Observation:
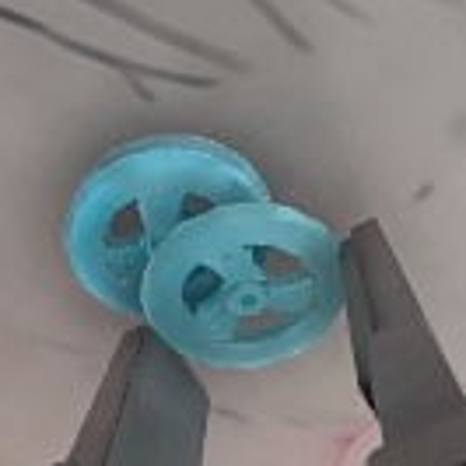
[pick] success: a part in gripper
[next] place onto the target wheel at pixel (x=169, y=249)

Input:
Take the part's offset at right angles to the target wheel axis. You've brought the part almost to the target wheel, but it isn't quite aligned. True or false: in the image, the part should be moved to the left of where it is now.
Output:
True
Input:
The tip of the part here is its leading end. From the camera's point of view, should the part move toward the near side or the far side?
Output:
Toward the near side.
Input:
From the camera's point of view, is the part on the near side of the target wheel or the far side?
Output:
The far side.
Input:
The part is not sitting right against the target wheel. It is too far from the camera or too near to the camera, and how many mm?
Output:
Too far from the camera, by 7 mm.
